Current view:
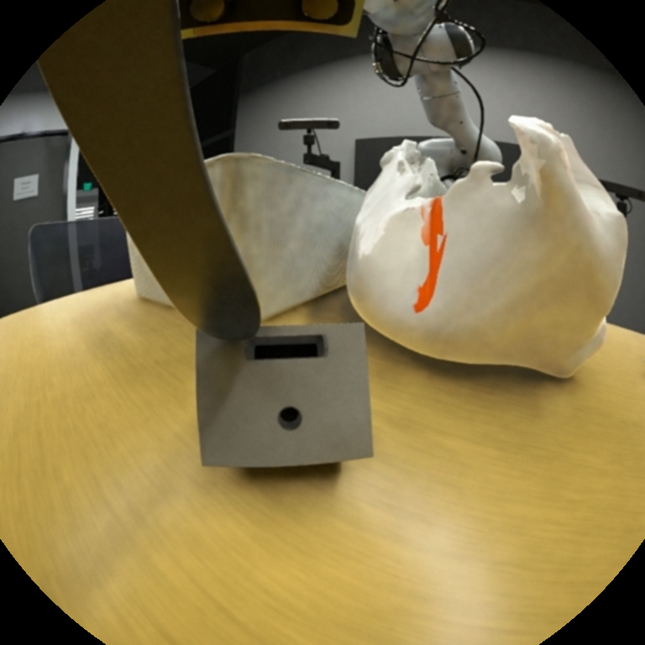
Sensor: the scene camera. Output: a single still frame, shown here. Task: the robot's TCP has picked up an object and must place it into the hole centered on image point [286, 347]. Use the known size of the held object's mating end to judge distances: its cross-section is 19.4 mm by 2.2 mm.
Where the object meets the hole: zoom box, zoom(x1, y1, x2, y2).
zoom(90, 120, 390, 420)
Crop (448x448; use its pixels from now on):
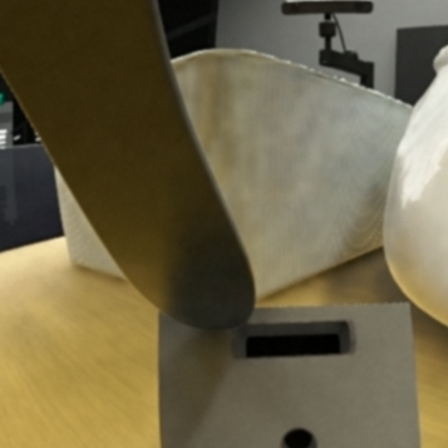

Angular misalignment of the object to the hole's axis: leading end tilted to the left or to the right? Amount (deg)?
right, 1 degree

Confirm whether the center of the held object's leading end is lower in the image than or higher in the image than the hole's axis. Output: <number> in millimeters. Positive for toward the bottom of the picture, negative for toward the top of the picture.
-2.0

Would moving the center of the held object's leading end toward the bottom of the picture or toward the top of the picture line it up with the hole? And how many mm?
down, 2.0 mm

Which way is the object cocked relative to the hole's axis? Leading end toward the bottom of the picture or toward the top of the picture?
down

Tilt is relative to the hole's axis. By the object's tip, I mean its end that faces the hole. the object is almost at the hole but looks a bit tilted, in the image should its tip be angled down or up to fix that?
its tip should be angled up.

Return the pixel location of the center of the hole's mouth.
(293, 339)

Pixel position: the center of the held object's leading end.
(218, 326)

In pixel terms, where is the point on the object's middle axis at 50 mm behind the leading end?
(134, 178)

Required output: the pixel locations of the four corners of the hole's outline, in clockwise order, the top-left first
(236, 324), (349, 320), (351, 353), (236, 357)

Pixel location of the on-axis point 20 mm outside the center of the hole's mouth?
(293, 321)

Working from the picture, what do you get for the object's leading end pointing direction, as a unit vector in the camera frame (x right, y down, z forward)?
[-0.12, 0.34, 0.93]

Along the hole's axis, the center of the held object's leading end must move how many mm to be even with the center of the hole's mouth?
Can't tell exactly from nearly end-on: about 0 to 4 mm. A side view would help.

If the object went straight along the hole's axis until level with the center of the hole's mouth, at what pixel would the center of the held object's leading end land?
(219, 327)
